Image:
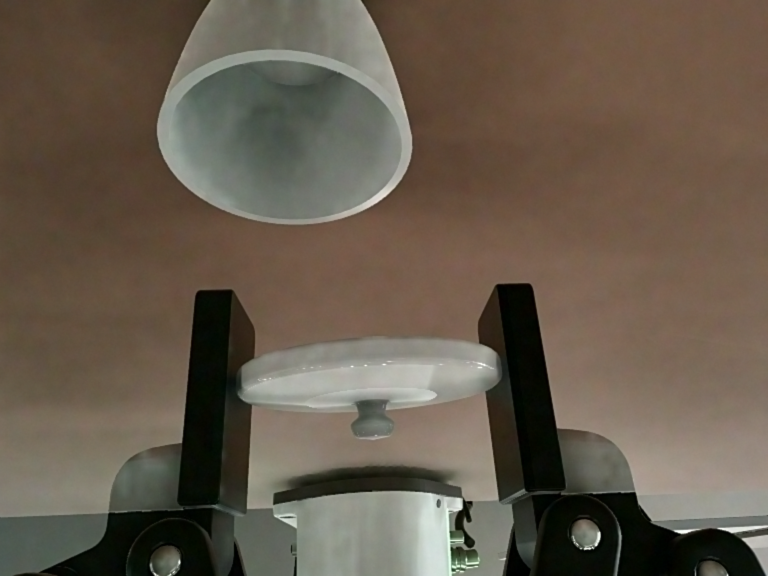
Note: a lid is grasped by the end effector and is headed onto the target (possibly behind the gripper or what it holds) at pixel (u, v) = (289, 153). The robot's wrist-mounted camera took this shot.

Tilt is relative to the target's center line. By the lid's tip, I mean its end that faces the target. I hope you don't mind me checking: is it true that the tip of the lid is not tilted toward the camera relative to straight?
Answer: No

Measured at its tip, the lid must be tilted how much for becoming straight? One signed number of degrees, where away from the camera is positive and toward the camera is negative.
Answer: +8°

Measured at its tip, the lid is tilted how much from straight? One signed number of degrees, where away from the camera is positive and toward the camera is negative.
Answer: -8°

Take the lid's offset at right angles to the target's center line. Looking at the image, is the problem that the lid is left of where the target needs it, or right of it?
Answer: It's right of it.

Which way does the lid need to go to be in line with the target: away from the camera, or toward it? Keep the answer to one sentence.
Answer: It needs to go toward the camera.

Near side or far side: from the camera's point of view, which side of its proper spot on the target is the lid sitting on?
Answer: Far side
